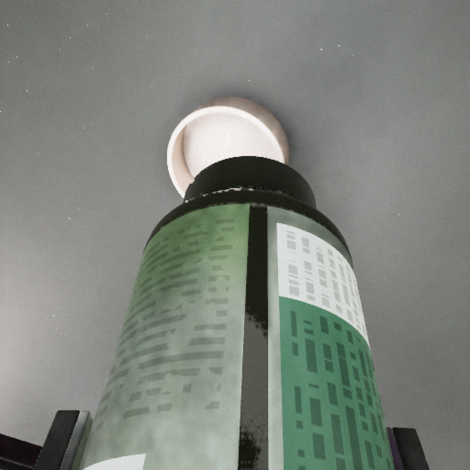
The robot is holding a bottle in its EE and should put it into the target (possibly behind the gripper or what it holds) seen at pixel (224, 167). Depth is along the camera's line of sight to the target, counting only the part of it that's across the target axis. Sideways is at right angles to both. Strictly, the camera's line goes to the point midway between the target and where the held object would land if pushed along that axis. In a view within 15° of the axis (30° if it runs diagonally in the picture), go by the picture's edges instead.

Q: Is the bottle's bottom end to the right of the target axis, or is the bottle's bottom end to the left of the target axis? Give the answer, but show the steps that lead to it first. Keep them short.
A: Leading end at (249, 211), target at (224, 167)
Gap along the axis ≈ 33.3 mm
Pushed straight in, it lands at (263, 173)
Its miss has a component of 37.6 px to the right
Scale that way ≈ 2.3 px/mm
Offset = 37.6 / 2.3 = 16.3 mm
So: Right
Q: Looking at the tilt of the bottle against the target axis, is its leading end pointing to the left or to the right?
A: Left
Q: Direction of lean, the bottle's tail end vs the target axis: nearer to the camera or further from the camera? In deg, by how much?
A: Further, 7°
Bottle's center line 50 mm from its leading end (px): (243, 332)
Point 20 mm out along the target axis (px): (212, 187)
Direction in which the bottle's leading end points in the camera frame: [0.06, -0.71, 0.70]
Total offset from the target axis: 17.4 mm
